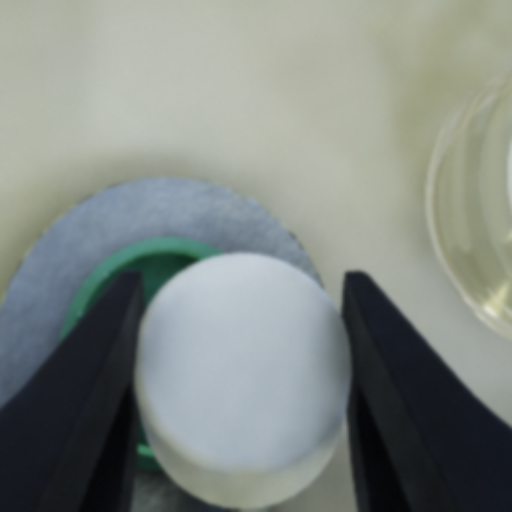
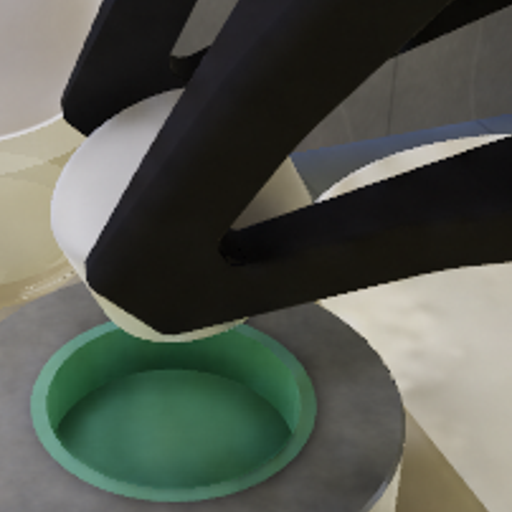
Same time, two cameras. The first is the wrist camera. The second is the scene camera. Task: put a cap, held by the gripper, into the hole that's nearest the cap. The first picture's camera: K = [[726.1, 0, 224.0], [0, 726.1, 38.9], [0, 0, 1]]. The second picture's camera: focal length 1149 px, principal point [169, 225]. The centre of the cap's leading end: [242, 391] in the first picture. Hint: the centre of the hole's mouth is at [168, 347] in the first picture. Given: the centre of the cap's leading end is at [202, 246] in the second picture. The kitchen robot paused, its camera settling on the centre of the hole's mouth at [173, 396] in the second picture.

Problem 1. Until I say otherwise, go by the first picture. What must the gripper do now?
Swing the cap's rear end 9 deg right and 25 deg down in the image, pivoting on its leading end. Shift the cap 10.1 mm left and 5.5 mm up in the image. Then guide it straight in.
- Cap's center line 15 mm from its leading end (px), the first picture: [241, 349]
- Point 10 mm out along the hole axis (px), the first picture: [172, 350]
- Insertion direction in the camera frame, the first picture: [-0.14, 0.35, 0.93]
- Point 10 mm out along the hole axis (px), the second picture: [173, 335]
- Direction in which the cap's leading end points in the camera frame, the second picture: [0.40, 0.64, 0.66]
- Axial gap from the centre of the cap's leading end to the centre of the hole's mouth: 16.3 mm
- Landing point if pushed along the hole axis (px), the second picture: [200, 344]
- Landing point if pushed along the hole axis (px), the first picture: [226, 382]
